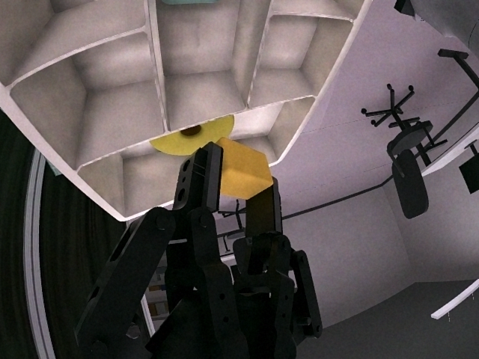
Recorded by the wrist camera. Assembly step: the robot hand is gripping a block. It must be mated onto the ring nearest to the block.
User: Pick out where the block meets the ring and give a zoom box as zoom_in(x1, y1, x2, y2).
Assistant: zoom_in(90, 0, 380, 290)
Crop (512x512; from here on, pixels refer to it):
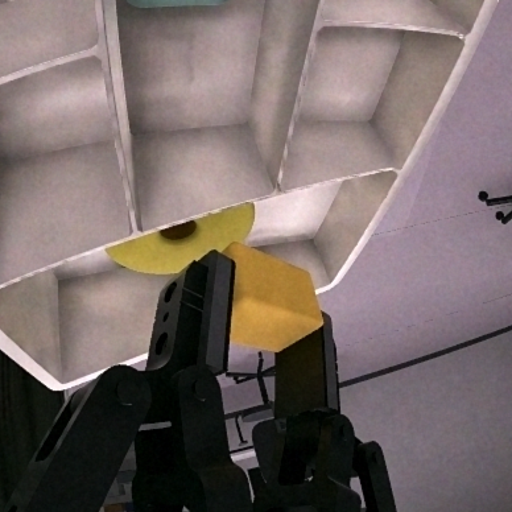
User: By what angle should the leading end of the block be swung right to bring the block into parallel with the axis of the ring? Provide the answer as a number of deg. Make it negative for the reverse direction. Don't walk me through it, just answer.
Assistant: -5
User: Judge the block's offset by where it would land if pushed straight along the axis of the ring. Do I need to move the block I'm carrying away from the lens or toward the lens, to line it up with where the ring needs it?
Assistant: I need to move it away from the lens.
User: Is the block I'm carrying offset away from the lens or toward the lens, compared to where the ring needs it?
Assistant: It's offset toward the lens.
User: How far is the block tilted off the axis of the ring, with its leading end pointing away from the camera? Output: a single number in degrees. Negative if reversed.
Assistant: 5
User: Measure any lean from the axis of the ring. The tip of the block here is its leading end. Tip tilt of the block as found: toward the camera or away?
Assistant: As found, the tip is tilted 5° away from the camera.
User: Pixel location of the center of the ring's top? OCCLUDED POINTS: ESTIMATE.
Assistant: (179, 233)
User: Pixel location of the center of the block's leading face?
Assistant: (252, 273)
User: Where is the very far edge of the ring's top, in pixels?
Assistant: (192, 271)
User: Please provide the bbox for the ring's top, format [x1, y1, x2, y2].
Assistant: [100, 177, 254, 275]
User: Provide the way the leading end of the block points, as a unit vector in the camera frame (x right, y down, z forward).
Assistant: [-0.17, -0.87, 0.47]
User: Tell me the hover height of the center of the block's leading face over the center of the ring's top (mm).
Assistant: 32.9 mm
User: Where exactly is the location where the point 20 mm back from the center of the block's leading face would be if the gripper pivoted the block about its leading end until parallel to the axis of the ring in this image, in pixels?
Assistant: (267, 325)
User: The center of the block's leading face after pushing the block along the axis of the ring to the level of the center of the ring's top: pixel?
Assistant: (232, 202)
